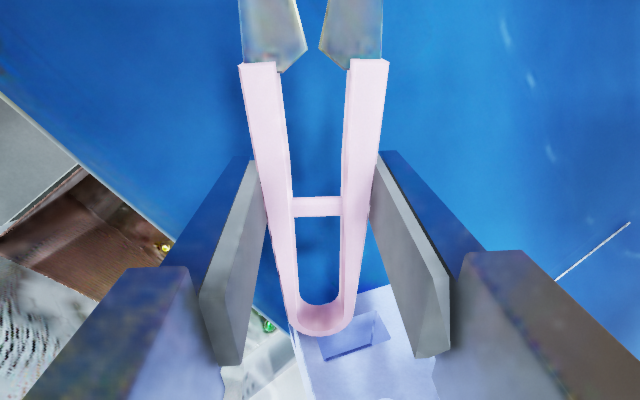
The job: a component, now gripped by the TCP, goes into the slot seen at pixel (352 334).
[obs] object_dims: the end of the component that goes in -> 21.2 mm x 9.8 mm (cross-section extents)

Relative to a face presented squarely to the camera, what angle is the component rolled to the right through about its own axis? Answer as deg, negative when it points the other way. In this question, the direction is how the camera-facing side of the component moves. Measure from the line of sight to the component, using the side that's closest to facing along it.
1

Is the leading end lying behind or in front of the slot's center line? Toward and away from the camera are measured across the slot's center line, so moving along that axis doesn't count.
Behind

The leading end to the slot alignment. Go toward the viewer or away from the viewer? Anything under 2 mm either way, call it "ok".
ok
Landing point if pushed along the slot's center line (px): [320, 328]
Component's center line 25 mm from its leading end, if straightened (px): [318, 274]

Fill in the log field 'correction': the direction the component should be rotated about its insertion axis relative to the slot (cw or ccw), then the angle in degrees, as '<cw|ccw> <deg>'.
ccw 16

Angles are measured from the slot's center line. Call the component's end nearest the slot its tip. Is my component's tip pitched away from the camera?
No.
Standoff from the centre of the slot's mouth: 2 mm
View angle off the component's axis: 38°
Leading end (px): [320, 324]
